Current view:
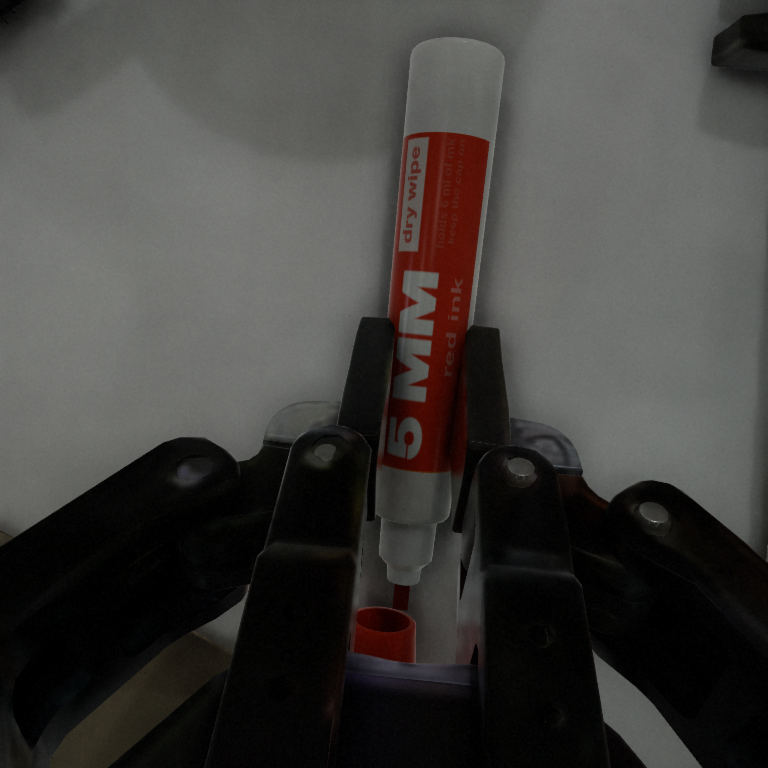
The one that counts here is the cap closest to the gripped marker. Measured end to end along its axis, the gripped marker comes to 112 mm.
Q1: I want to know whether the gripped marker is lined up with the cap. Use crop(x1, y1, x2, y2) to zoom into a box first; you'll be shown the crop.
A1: crop(270, 420, 560, 710)
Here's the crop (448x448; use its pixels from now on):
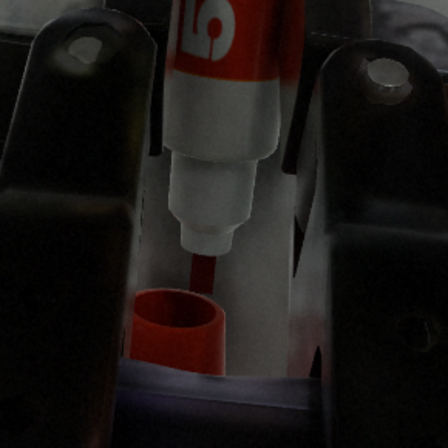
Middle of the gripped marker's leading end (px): (200, 288)
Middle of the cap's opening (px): (173, 308)
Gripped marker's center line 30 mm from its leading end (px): (223, 73)
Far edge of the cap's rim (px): (175, 291)
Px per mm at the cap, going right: 7.1
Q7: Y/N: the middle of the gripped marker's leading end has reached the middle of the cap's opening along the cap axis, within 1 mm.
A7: No
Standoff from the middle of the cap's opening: 5.4 mm
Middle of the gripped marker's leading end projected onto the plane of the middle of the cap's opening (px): (196, 326)
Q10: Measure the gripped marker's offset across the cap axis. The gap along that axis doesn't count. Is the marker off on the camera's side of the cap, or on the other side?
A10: the camera's side
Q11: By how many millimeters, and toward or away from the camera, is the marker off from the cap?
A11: 4.9 mm toward the camera.
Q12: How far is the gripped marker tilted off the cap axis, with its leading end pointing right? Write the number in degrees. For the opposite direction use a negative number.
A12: 0
